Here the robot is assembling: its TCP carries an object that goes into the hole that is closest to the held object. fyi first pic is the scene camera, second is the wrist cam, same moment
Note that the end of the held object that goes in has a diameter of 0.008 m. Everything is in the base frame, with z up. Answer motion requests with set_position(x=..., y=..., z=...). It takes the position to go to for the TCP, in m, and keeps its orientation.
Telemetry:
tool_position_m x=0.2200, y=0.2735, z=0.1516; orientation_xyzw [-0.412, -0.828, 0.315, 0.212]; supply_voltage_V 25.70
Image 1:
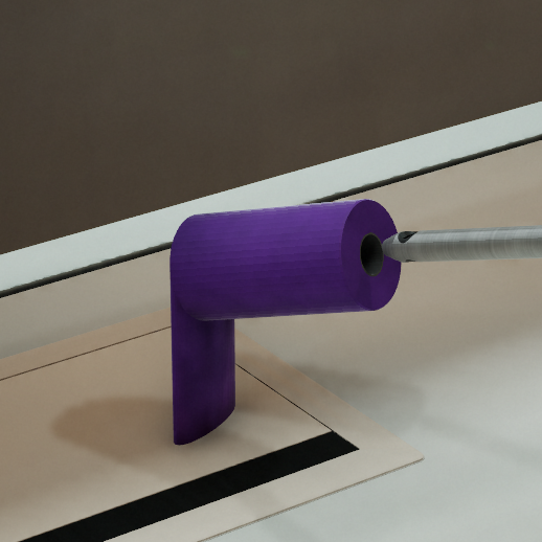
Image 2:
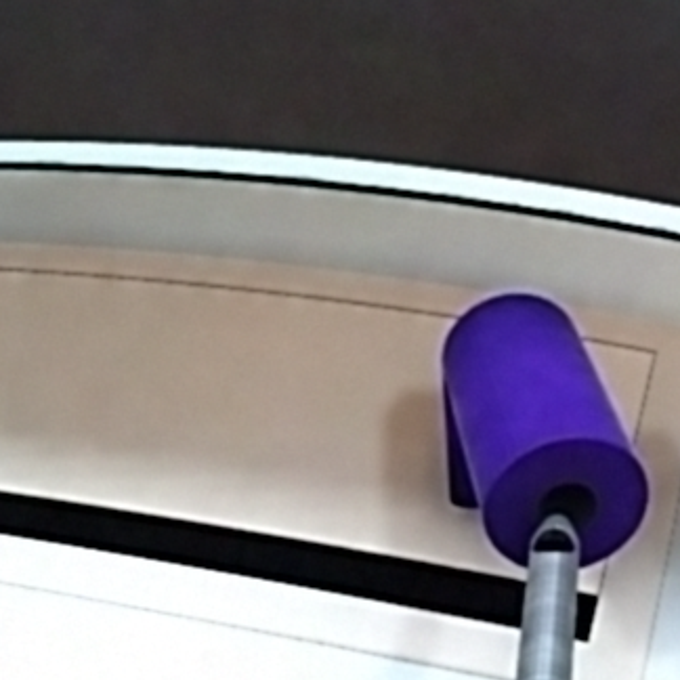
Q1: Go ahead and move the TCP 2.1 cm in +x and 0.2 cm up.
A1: set_position(x=0.2410, y=0.2735, z=0.1536)
